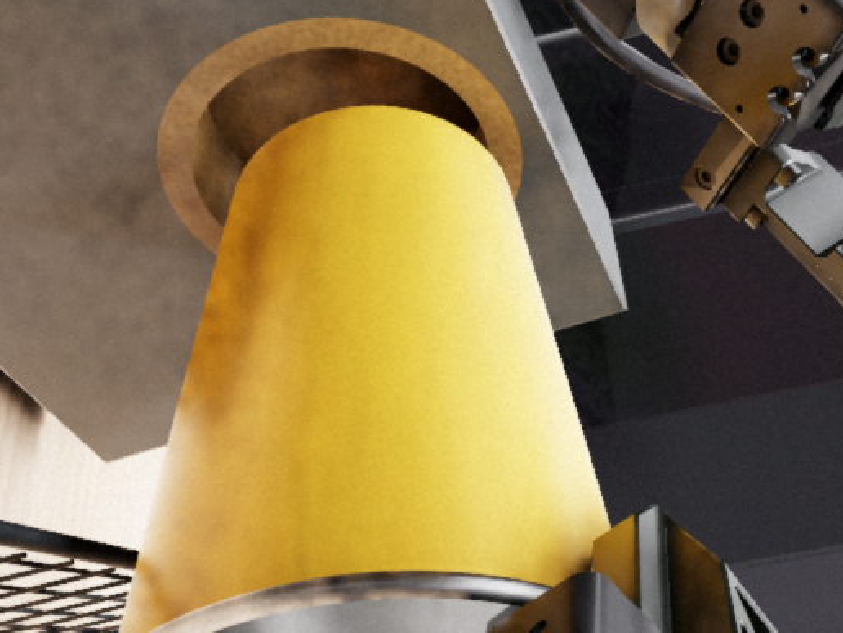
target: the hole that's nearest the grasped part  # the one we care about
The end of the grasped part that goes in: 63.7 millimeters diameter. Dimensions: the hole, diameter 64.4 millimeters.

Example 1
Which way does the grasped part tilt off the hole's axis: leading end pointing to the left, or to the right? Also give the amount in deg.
left, 2°

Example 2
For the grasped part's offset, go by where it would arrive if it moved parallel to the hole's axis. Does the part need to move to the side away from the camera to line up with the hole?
No

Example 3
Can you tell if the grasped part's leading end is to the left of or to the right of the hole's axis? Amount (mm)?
right, 7.0 mm

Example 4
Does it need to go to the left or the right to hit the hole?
left

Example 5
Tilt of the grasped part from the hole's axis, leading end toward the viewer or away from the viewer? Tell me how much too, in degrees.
0°

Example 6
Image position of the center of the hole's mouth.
(343,171)

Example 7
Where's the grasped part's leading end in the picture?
(374,209)

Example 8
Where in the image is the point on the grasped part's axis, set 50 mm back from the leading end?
(377,393)

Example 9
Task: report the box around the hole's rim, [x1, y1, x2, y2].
[191, 48, 489, 274]

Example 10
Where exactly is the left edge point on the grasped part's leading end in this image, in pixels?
(235,206)

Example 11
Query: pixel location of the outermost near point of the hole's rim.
(346,47)

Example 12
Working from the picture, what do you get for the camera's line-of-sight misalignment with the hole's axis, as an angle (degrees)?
41°

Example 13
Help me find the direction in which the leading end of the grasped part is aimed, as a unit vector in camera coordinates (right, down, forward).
[-0.10, -0.70, 0.71]

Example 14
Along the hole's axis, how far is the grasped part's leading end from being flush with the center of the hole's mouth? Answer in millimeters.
8.8 mm

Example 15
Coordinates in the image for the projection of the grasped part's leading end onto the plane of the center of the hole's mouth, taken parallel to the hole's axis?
(374,182)

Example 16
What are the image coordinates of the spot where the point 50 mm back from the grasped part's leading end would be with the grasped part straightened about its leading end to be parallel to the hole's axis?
(370,393)
